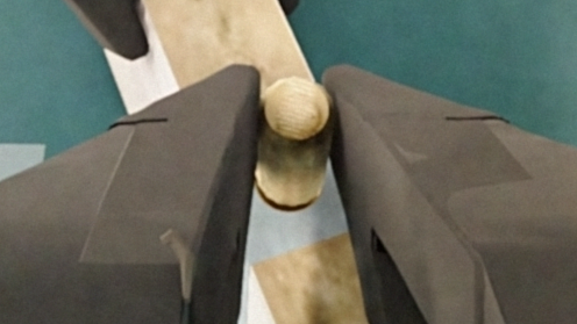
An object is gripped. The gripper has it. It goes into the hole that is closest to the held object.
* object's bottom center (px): (290, 175)
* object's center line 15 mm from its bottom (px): (294, 137)
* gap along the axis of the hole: 5 mm
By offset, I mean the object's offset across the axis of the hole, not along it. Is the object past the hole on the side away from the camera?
No
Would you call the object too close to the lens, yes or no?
Yes
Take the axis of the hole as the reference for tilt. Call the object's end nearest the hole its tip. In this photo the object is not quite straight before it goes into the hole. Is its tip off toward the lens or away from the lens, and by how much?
Away from the lens, 12°
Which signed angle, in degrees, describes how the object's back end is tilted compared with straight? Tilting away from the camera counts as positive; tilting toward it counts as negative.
-12°
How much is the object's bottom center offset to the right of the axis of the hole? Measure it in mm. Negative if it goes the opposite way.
0
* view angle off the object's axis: 16 degrees
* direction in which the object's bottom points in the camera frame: [0.01, 0.38, 0.92]
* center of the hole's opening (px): (288, 181)
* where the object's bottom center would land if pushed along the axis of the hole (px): (289, 196)
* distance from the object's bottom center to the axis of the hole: 2 mm
